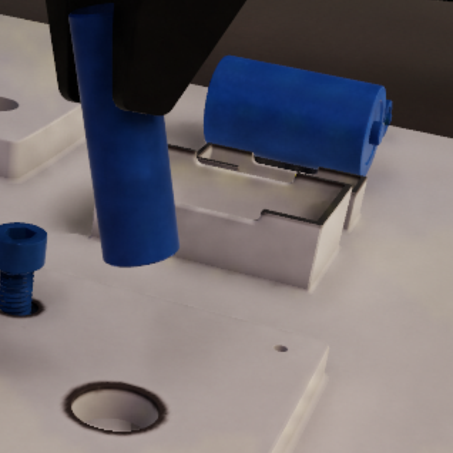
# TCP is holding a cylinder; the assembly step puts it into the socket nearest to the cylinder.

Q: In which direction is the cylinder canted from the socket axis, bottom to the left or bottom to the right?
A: right
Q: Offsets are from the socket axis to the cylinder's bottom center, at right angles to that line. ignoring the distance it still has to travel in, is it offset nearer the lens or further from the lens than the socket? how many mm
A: further from the lens, 5.6 mm
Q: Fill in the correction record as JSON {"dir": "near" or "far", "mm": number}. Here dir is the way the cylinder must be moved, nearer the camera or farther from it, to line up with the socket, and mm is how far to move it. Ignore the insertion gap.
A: {"dir": "near", "mm": 5.6}
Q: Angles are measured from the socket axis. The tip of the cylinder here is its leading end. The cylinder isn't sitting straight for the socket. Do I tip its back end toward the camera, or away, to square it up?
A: Toward
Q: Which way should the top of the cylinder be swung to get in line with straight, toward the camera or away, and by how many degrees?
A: Toward the camera, 5°
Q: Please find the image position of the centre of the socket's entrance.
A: (115, 407)
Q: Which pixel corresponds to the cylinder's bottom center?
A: (142, 255)
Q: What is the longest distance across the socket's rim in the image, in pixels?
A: 87 px
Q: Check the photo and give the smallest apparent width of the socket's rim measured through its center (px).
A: 44 px
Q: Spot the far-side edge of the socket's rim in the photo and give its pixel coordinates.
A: (118, 385)
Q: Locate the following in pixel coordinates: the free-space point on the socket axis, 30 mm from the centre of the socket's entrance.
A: (130, 275)
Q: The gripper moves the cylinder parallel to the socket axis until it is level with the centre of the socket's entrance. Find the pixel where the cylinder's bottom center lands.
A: (126, 394)
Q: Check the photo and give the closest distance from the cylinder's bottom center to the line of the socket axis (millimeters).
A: 5.9 mm
